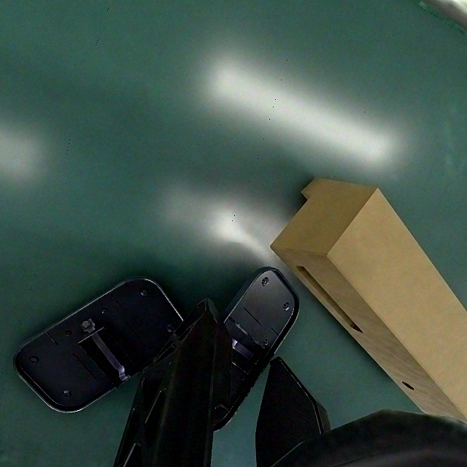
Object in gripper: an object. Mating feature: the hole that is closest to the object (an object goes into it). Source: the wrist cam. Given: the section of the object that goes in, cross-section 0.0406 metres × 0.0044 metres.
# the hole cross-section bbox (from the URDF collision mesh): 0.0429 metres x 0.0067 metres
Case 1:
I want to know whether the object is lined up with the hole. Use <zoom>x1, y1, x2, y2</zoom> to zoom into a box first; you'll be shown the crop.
<zoom>170, 150, 430, 410</zoom>
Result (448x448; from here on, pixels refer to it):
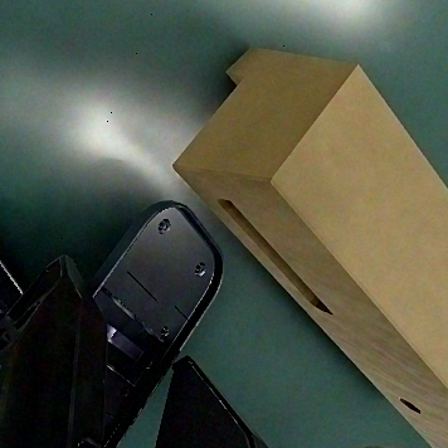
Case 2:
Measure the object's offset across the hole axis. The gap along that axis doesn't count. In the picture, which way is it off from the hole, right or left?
left
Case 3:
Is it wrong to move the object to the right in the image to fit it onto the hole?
No
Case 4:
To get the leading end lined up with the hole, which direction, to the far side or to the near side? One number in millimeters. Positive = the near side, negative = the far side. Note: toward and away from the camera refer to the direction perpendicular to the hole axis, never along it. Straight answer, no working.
8.7
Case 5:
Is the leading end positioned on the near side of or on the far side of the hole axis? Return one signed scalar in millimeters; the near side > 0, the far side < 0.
-8.7
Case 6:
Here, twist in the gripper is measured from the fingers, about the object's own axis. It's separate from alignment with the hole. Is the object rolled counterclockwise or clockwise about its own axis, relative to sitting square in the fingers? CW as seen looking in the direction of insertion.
Clockwise
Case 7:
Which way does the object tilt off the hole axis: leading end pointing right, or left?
Left
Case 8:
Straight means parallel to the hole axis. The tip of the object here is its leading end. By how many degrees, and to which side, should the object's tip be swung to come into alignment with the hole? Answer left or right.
3 degrees, right
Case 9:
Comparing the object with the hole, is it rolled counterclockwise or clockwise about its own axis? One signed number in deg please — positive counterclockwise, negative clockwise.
-20
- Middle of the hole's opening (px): x=275, y=258
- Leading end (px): x=200, y=227
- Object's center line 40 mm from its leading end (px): x=109, y=360
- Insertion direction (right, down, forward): [0.64, -0.73, 0.25]
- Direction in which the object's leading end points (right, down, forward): [0.59, -0.76, 0.27]
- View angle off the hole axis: 74 degrees
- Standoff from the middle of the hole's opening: 2.8 mm
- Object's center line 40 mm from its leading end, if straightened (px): x=101, y=354
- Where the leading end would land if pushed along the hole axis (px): x=207, y=218
